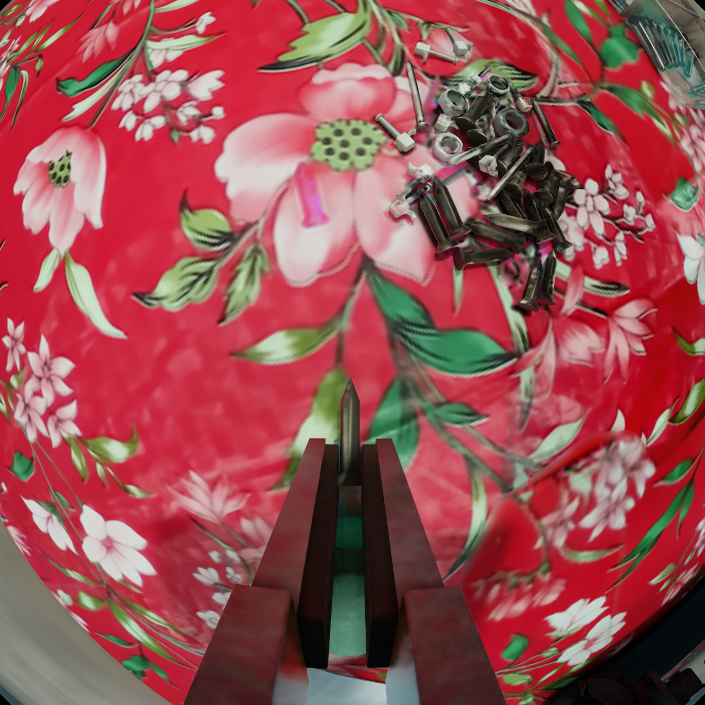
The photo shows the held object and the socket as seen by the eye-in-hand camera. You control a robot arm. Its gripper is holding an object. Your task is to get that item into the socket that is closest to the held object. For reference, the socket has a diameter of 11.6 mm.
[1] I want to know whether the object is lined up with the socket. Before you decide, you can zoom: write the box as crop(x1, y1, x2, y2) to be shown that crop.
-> crop(220, 310, 470, 560)
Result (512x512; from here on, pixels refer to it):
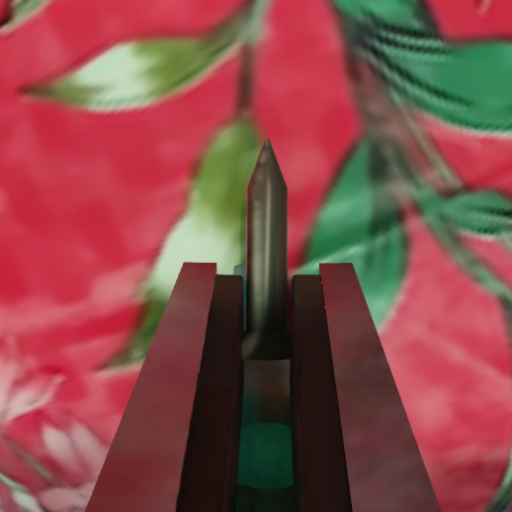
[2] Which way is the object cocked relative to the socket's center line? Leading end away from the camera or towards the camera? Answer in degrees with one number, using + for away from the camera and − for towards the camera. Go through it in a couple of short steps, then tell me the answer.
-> If it were straight, the object would be seen about 60° from end-on
It's seen about 81° from end-on
Its back end leans 81 - 60 = 21° away from the camera, so its leading end points towards the camera
Answer: -21
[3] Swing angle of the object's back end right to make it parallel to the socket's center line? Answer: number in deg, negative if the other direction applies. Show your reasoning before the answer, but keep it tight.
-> Leading end at (267, 354)
20 mm back along its center line: (267, 176)
If it were straight, that would be at (269, 182)
The difference has a component of 3.0 px left
At about 9.39 px/mm, that's 3.0 / 9.39 = 0.3 mm
Its back end leans asin(0.3 / 20) = 1° that way, so its leading end points right
Answer: +1
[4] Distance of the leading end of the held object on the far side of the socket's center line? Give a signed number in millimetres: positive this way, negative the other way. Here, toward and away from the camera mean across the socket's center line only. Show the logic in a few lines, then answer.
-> Leading end at (267, 354), socket at (267, 453)
Gap along the axis ≈ 6.9 mm
Pushed straight in, it lands at (266, 405)
Its miss has a component of 48.4 px away from the camera
Scale that way ≈ 5.21 px/mm
Offset = 48.4 / 5.21 = 9.3 mm
Answer: +9.3
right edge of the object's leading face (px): (304, 354)
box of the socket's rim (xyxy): [210, 423, 323, 488]
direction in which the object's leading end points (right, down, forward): [0.00, 0.97, -0.22]
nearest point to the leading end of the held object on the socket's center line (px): (268, 399)
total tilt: 21°
